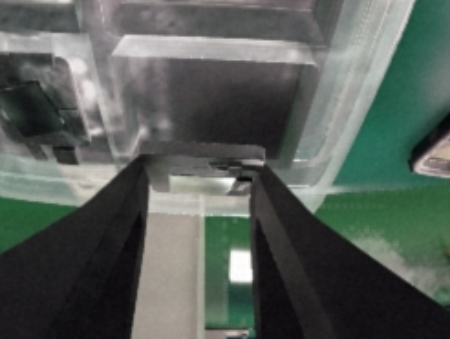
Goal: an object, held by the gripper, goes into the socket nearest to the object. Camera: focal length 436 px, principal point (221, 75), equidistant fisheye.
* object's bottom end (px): (201, 166)
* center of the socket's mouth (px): (211, 145)
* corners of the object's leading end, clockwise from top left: (137, 139), (266, 145), (248, 186), (153, 181)
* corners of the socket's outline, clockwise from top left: (112, 56), (321, 65), (276, 200), (139, 195)
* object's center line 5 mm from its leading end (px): (200, 185)
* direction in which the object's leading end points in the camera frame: [0.03, -0.88, 0.48]
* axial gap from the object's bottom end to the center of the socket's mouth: 5.7 mm
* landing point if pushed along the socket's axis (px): (202, 148)
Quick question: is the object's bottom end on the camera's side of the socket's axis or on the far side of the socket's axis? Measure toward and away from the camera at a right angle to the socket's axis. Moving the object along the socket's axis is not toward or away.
far side
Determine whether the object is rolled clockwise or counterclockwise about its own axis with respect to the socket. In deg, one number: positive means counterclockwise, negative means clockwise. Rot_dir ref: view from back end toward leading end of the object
0.2
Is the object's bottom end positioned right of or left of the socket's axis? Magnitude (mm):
2.6 mm left
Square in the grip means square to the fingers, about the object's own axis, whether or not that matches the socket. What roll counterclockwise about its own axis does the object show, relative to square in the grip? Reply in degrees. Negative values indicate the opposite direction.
0.9
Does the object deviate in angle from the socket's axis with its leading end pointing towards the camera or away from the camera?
towards
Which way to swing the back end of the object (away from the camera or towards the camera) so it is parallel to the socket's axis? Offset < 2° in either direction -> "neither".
towards
